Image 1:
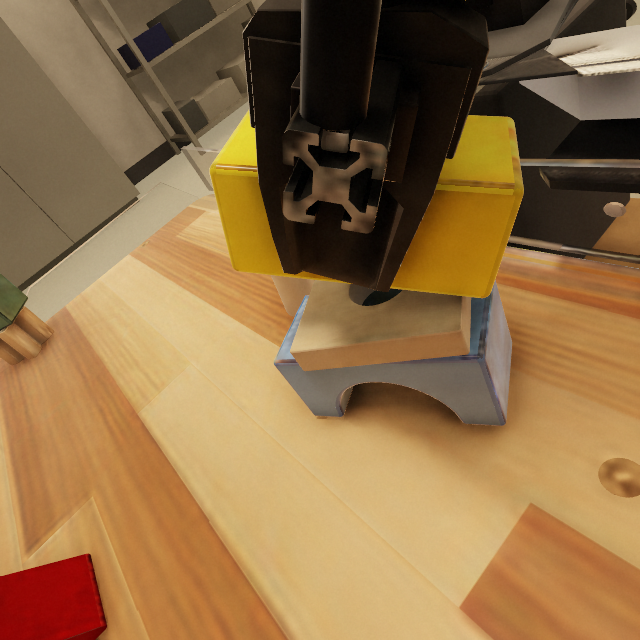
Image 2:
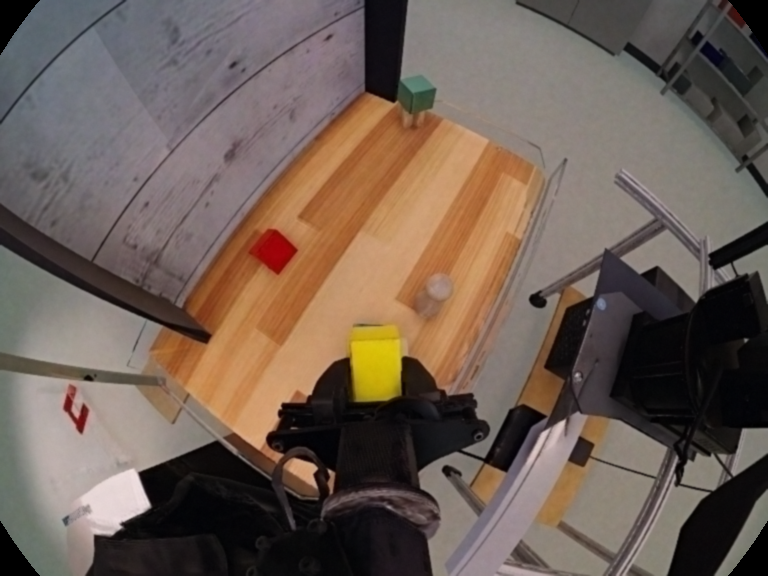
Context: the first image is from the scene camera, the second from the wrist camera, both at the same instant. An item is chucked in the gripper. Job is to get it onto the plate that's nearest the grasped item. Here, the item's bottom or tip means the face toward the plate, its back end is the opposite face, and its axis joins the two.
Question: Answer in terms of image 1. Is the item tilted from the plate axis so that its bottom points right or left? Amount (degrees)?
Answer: 21° left
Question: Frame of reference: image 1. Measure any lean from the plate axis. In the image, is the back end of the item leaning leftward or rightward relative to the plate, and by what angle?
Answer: Rightward, 21°
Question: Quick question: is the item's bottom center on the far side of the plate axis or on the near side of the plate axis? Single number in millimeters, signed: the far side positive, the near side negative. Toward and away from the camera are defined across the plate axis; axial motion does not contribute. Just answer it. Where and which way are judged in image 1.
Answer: -0.8
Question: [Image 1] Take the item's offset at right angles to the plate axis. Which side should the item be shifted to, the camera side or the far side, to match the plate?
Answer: The far side, 0.8 mm.
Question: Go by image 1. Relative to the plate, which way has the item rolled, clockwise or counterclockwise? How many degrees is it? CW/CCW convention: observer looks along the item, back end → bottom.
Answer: 1° counterclockwise
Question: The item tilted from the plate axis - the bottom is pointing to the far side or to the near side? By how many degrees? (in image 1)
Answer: 12° to the far side
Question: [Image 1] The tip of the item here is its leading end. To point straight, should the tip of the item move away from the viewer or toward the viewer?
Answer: toward
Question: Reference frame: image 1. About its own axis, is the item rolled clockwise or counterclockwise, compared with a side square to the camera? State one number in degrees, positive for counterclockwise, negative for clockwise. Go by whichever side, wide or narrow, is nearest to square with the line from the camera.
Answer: -7
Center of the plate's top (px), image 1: [379, 282]
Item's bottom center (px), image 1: [362, 248]
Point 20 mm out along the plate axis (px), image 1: [350, 223]
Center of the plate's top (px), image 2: [378, 370]
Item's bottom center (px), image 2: [377, 370]
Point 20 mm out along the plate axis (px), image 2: [378, 370]
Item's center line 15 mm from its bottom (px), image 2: [377, 380]
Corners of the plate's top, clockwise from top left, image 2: [345, 339], [407, 336], [411, 401], [347, 404]
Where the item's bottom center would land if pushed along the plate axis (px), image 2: [377, 371]
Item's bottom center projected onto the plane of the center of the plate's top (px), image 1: [380, 283]
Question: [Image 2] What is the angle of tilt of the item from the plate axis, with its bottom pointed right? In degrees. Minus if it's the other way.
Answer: 1
